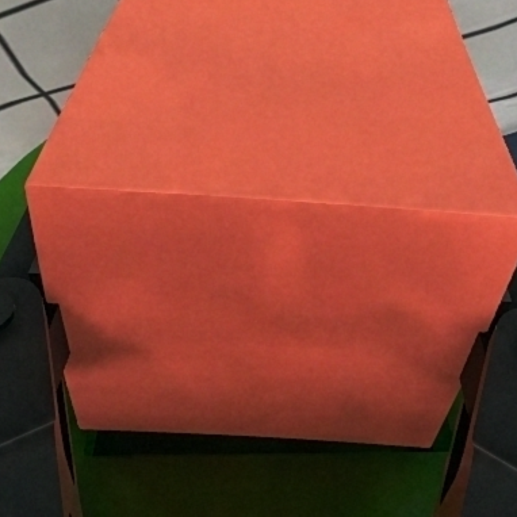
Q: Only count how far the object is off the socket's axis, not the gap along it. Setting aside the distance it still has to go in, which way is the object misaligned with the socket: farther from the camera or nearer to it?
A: Nearer

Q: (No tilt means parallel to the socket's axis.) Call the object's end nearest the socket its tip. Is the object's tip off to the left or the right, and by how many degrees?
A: The right, 3.3°

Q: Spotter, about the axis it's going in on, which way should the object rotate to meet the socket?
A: Counterclockwise

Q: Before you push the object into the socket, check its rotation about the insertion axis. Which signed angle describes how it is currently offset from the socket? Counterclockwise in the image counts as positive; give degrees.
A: -4.4°

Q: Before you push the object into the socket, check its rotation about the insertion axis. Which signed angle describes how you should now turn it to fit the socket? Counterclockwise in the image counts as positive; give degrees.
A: +4.4°

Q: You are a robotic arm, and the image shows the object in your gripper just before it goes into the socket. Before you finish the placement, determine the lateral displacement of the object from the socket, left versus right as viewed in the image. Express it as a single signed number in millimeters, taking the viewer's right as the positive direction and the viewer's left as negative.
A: -1 mm
